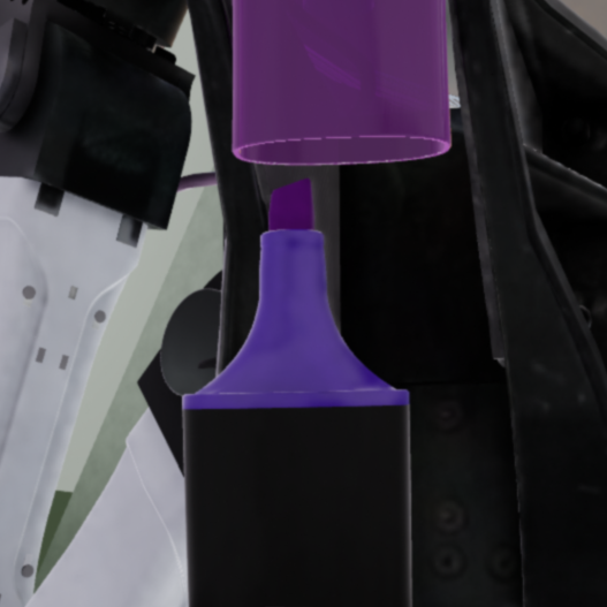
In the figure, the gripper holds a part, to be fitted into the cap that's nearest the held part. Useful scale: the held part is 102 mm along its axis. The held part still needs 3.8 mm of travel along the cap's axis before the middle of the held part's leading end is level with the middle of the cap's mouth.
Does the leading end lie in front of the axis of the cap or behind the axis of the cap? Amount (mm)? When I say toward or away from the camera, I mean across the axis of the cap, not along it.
in front, 2.9 mm
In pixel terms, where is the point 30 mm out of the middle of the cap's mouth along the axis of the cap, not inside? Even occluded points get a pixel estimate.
[345, 393]
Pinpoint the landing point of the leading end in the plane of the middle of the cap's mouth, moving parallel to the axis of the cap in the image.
[291, 147]
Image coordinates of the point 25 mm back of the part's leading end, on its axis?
[295, 384]
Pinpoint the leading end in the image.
[291, 179]
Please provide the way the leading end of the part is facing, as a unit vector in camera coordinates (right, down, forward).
[-0.02, -1.00, 0.00]
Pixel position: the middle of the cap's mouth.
[341, 151]
